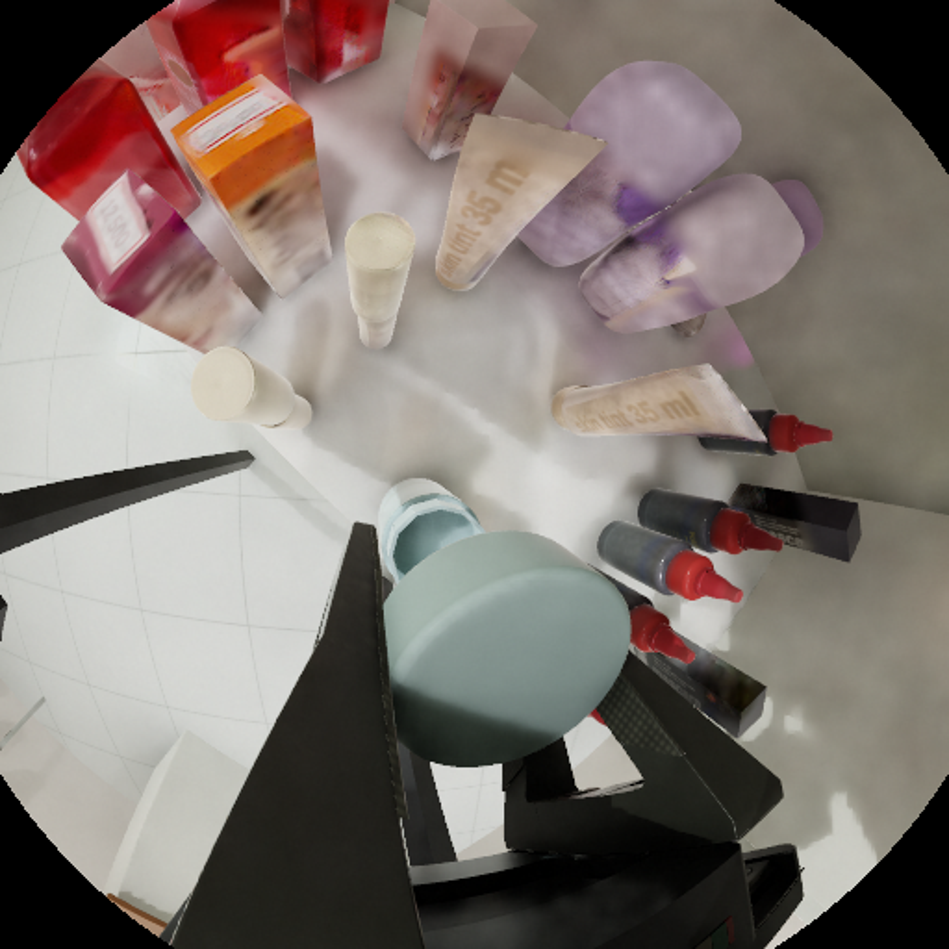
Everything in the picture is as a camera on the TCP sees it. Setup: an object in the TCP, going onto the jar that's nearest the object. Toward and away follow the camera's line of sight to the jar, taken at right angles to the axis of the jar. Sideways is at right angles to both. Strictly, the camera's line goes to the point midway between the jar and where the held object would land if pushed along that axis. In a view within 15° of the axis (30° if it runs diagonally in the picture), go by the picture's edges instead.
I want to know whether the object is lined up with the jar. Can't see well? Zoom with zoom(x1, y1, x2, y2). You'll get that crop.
zoom(290, 370, 730, 810)
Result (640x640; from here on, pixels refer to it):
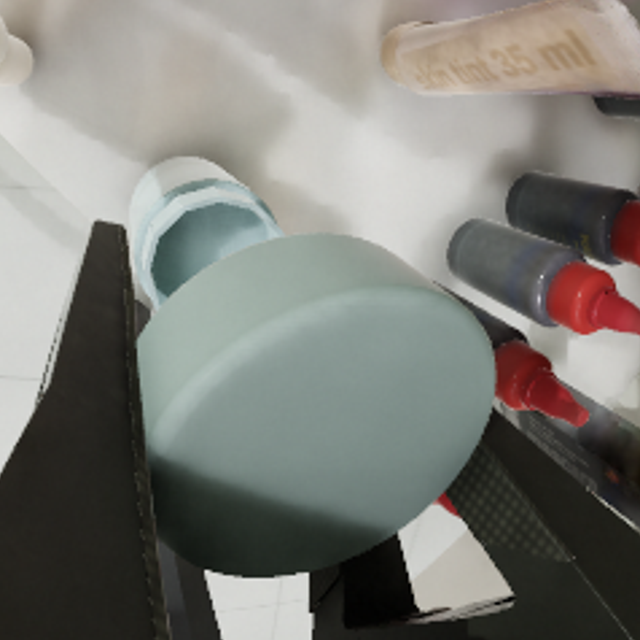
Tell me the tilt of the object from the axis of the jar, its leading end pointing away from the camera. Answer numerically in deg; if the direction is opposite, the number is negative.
-9
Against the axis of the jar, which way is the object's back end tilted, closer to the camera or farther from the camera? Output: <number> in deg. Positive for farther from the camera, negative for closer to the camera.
9
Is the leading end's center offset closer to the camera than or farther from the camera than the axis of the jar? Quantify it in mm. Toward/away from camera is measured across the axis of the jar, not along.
7 mm closer
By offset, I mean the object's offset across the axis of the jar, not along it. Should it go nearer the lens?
No
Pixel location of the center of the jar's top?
(218, 270)
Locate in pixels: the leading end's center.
(287, 382)
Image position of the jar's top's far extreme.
(252, 327)
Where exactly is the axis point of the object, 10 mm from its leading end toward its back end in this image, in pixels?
(319, 431)
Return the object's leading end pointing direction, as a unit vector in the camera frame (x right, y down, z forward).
[-0.34, -0.24, 0.91]
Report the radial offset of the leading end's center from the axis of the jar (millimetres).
7
